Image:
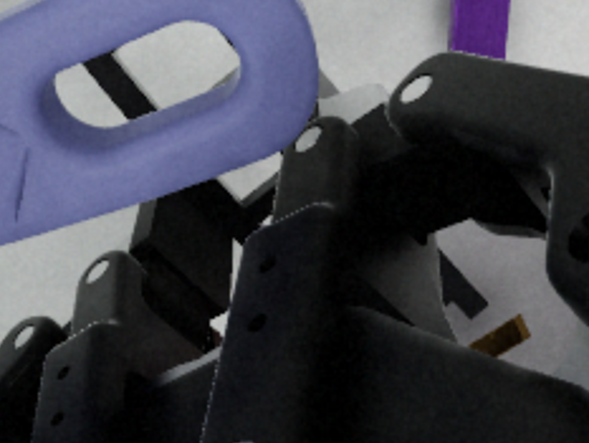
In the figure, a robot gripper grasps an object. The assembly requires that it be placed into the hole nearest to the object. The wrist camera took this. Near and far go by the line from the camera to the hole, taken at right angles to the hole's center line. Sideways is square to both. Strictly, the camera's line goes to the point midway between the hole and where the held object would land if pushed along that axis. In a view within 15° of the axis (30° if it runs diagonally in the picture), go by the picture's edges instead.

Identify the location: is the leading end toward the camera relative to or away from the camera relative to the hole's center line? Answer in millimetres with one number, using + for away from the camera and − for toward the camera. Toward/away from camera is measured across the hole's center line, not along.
7

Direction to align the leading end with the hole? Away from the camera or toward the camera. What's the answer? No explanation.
toward

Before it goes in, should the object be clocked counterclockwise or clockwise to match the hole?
clockwise

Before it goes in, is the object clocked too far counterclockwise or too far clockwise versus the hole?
counterclockwise

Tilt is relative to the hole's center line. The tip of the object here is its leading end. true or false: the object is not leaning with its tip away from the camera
true

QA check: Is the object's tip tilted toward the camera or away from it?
The tip is tilted 5° toward the camera.

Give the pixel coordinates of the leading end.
(434, 340)

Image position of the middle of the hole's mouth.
(461, 363)

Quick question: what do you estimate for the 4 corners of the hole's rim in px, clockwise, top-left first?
(402, 384), (514, 318), (523, 339), (407, 406)

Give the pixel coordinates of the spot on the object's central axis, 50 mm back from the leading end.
(309, 210)

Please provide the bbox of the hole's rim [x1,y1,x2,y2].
[402, 318, 523, 406]

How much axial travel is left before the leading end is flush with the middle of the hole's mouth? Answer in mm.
6 mm

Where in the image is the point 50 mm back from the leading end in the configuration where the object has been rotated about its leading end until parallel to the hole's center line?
(310, 223)

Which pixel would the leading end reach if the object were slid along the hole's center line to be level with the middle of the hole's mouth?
(446, 351)
